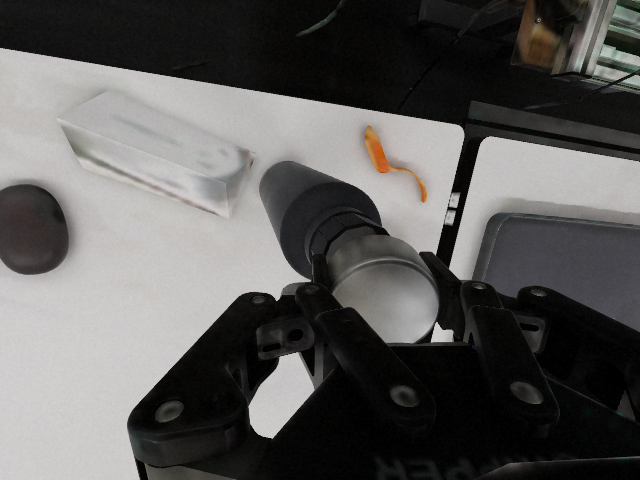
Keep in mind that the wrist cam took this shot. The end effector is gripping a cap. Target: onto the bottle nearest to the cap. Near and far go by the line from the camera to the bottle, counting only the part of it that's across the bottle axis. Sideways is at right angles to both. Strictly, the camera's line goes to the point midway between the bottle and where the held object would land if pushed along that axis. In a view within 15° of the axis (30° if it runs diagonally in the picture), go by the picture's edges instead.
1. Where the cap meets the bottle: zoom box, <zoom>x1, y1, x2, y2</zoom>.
<zoom>290, 180, 470, 360</zoom>
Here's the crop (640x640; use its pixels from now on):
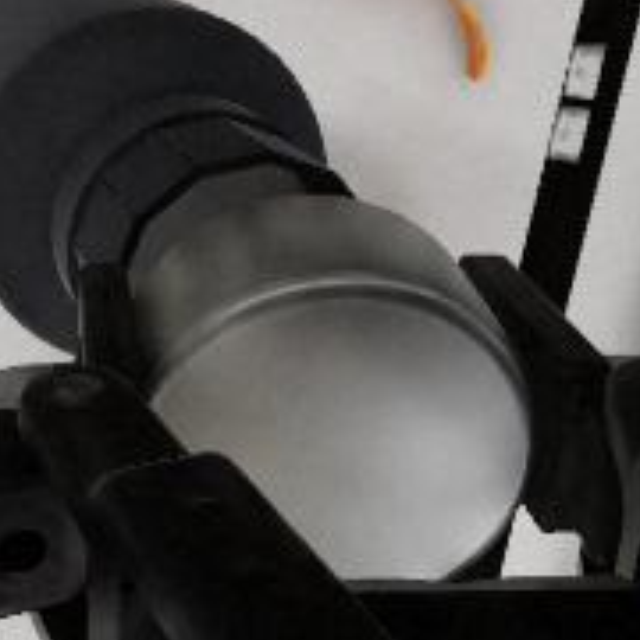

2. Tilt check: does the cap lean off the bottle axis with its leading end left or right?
Right

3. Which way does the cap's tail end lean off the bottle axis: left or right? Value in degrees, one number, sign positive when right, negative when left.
-13.7

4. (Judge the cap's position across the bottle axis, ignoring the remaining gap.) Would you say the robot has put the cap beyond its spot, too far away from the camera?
Yes

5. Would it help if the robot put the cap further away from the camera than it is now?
No

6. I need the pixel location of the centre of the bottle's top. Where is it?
(250, 294)

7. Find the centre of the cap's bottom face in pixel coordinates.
(298, 362)

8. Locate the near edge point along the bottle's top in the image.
(155, 197)

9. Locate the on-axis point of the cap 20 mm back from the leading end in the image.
(325, 445)

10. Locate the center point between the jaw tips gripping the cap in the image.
(284, 311)

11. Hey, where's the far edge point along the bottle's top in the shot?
(335, 381)

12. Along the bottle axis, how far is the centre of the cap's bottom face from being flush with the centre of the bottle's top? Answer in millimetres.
16.8 mm

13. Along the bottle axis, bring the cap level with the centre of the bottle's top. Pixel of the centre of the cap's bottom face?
(254, 316)

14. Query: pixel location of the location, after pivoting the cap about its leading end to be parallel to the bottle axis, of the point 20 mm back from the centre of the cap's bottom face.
(364, 429)
